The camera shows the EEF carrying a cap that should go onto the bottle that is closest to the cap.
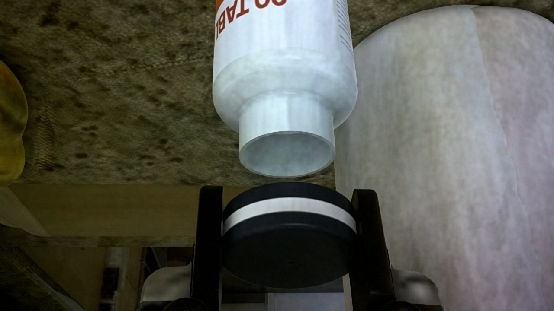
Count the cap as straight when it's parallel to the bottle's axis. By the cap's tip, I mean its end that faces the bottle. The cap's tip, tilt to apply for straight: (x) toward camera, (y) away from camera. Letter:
x
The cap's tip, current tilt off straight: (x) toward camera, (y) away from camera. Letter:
y
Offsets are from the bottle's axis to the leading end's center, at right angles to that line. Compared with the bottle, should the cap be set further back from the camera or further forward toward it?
Further back
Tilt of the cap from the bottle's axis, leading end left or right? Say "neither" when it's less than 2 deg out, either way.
neither
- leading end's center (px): (289, 218)
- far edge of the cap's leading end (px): (290, 248)
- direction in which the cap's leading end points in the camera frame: [0.00, -0.79, 0.61]
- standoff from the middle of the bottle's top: 23 mm
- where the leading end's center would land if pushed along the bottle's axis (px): (286, 151)
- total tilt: 8 deg
